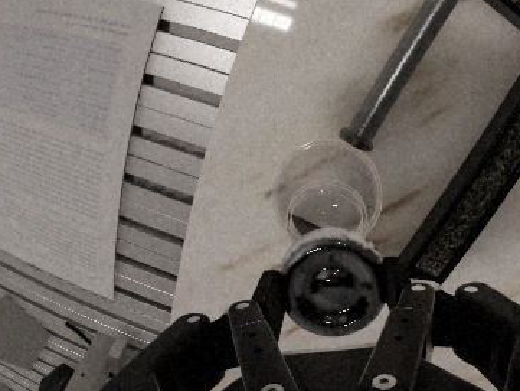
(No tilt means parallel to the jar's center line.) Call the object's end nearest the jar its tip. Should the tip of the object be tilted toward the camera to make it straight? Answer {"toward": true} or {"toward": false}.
{"toward": true}
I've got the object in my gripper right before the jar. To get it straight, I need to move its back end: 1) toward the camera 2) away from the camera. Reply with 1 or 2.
2
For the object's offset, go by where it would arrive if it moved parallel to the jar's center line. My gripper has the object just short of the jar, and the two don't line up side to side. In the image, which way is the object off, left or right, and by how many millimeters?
Right, 3.4 mm
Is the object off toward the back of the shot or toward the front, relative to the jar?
Toward the back
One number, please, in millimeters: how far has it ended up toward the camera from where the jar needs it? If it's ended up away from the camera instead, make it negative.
-7.2 mm
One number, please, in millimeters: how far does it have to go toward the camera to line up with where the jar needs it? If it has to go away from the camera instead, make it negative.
+7.2 mm
